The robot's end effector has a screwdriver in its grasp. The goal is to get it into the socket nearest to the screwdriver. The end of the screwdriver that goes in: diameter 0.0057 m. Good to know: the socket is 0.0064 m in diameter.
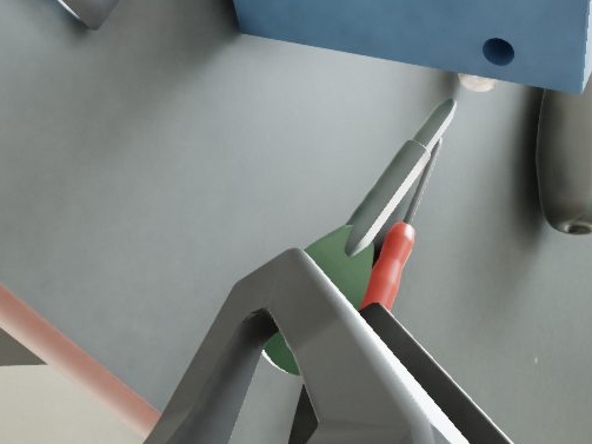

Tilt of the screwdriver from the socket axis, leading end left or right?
Right
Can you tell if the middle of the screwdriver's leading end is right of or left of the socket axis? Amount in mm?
Left, 3.2 mm
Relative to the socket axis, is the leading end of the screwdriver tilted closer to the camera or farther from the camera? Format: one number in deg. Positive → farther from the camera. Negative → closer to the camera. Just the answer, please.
-19
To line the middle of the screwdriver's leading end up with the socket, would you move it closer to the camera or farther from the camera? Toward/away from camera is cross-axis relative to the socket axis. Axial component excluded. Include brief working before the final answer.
Leading end at (452, 100), socket at (498, 52)
Gap along the axis ≈ 11.3 mm
Pushed straight in, it lands at (472, 66)
Its miss has a component of 25.0 px farther from the camera
Scale that way ≈ 3.92 px/mm
Offset = 25.0 / 3.92 = 6.4 mm
=> Closer
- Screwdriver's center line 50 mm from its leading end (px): (302, 307)
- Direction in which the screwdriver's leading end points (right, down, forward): [0.56, -0.77, 0.31]
